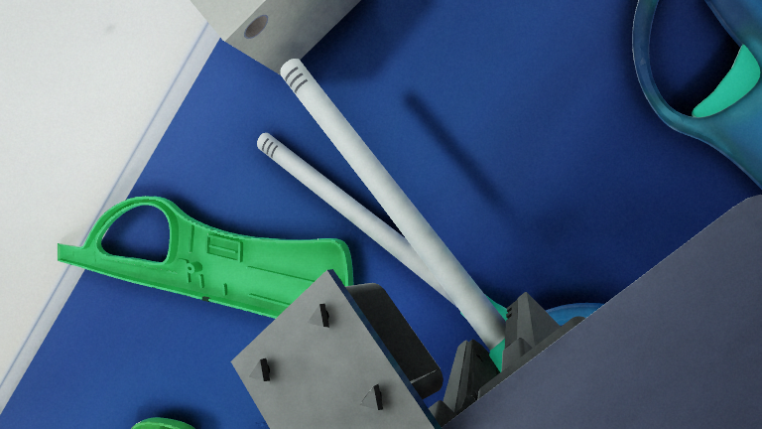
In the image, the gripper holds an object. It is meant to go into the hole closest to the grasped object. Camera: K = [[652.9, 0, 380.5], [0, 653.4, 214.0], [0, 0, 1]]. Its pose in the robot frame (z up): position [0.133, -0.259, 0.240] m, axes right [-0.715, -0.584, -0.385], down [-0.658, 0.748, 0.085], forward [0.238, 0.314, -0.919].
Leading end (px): [288, 65]
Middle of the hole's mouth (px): [256, 26]
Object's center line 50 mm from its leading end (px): [384, 181]
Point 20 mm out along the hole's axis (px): [292, 69]
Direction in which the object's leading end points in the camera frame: [-0.62, -0.76, 0.21]
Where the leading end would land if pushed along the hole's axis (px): [252, 22]
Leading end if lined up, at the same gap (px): [291, 68]
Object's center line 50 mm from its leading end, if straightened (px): [386, 181]

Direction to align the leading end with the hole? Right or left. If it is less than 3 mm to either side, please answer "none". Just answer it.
none

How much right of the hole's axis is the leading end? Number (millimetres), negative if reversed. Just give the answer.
-0.2

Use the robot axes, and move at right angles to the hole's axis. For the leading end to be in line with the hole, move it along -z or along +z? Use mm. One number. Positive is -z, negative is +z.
3.4

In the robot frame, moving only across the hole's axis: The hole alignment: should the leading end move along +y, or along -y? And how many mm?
+y, 0.9 mm

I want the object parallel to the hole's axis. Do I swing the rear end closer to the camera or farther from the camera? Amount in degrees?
Farther, 1 deg

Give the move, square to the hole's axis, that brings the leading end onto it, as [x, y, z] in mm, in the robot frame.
[0.1, 0.9, -3.4]

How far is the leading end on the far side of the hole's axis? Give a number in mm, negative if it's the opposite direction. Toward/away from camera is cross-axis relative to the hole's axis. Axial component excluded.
-3.5

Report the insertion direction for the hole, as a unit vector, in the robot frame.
[0.99, -0.14, 0.00]
